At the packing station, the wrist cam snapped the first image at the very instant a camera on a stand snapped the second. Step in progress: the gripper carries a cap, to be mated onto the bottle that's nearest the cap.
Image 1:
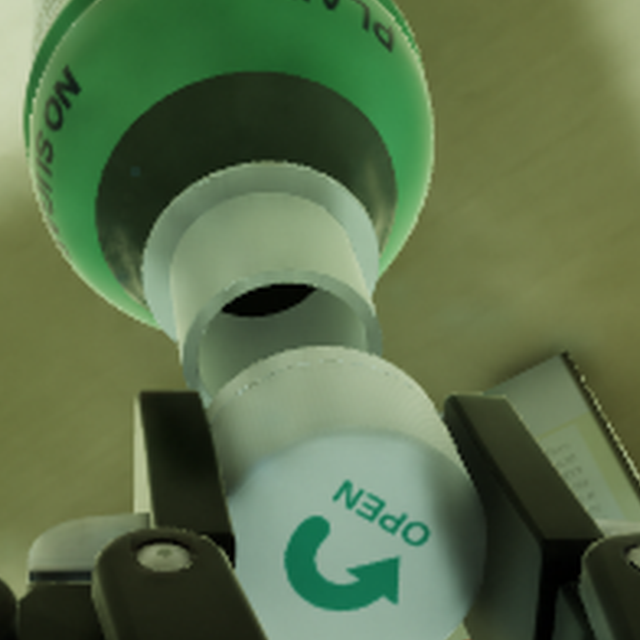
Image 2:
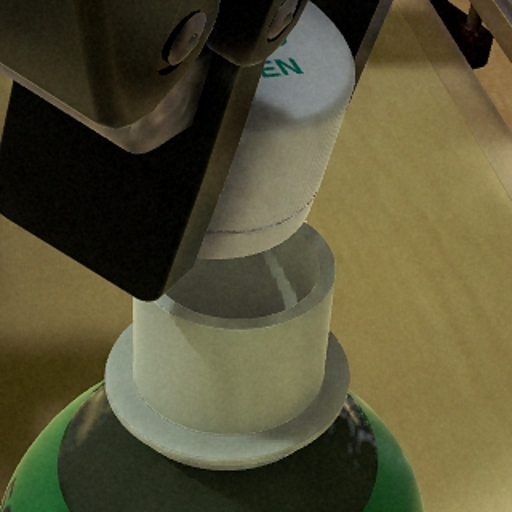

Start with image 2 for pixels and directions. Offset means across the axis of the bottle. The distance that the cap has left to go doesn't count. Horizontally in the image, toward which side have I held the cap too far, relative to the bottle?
The left.
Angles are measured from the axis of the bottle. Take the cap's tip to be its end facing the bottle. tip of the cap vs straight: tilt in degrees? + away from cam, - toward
+5°
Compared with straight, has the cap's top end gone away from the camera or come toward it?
Toward
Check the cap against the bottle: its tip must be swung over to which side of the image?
Right
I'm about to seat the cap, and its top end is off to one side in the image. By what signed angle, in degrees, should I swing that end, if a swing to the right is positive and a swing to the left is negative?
-12°
